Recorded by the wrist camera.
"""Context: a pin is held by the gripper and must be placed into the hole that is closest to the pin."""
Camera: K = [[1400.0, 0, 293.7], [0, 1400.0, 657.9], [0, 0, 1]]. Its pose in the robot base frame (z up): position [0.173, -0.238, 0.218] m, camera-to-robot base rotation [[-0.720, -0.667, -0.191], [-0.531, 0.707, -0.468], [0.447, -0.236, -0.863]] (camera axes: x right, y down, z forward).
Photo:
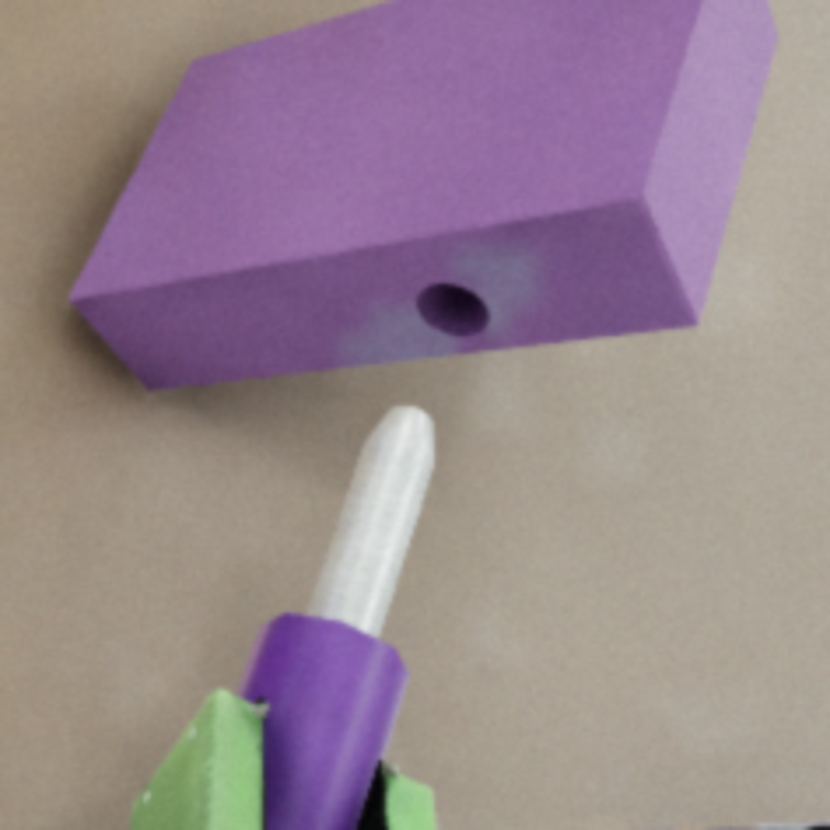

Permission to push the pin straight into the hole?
No. Swing the pin's back end 4 deg nearer to the camera, pivoting on its leading end. Shift the pin 2.0 mm further from the camera. Then slide it straight in.

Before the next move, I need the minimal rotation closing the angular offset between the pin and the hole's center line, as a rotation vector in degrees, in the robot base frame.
[3, 1, -3]

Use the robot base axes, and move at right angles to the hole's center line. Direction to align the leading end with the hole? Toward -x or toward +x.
-x

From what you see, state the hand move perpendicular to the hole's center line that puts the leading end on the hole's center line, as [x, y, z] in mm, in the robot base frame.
[-0.9, -0.2, -1.8]

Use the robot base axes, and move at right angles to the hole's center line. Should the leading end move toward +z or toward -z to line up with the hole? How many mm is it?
1.8 mm -z

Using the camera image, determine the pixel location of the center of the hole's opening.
(452, 310)

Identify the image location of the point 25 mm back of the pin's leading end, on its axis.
(360, 573)

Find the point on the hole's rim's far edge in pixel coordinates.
(444, 332)

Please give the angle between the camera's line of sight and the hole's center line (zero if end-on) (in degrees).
51

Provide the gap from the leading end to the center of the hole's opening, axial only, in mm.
21.4

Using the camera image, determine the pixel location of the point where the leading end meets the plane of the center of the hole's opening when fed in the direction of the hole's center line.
(454, 301)

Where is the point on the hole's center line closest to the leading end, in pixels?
(409, 425)

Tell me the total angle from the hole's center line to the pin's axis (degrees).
4
